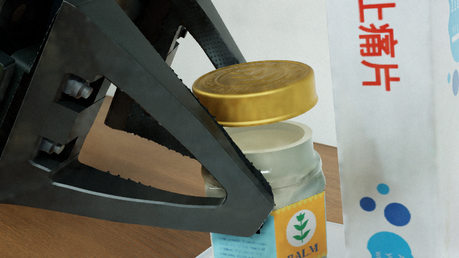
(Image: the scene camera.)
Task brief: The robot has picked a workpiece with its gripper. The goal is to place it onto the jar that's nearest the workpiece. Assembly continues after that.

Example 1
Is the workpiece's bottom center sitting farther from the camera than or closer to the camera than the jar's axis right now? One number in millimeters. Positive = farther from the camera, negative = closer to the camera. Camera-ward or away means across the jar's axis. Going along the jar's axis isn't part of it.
-0.1
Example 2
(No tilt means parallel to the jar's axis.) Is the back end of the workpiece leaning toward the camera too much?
Yes
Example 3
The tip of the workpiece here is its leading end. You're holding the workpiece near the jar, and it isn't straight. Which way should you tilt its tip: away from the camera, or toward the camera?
toward
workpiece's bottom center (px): (256, 106)
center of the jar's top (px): (258, 134)
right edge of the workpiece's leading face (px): (318, 98)
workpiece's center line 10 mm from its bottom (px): (252, 76)
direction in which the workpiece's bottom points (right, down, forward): [0.13, 0.93, 0.33]
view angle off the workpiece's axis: 72°
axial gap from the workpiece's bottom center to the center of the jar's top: 9.8 mm
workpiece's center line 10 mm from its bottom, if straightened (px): (253, 76)
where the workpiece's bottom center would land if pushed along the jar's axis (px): (258, 135)
